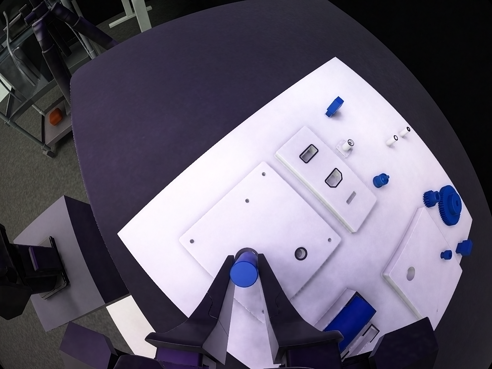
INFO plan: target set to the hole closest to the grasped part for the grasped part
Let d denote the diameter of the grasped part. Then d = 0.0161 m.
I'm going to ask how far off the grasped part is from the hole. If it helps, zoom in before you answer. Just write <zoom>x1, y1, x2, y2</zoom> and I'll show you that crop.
<zoom>200, 220, 300, 320</zoom>
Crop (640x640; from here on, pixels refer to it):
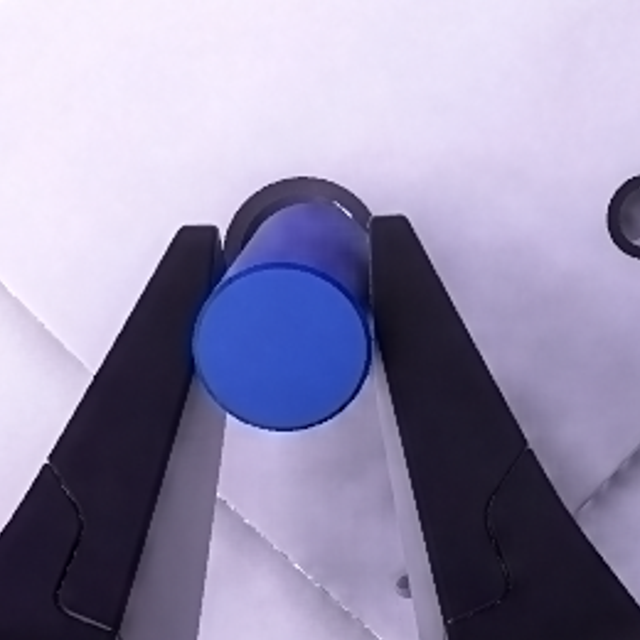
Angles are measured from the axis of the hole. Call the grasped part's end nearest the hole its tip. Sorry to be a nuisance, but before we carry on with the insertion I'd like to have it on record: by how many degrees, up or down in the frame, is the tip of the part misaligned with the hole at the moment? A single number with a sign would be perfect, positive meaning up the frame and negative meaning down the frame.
+4°
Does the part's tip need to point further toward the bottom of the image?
Yes
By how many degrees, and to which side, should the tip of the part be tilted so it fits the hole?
8° to the left
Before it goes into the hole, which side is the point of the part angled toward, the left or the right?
It's angled toward the right.
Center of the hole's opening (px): (303, 255)
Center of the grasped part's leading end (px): (311, 265)
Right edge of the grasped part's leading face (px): (375, 265)
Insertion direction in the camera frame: [-0.07, 0.27, 0.96]
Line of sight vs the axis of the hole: 7°
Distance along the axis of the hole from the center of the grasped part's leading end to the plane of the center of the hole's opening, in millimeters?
Can't tell exactly when looking along the axis: roughly 3 to 23 mm. A look from the side would settle it.
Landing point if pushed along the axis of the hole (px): (301, 255)
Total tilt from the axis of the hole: 9°
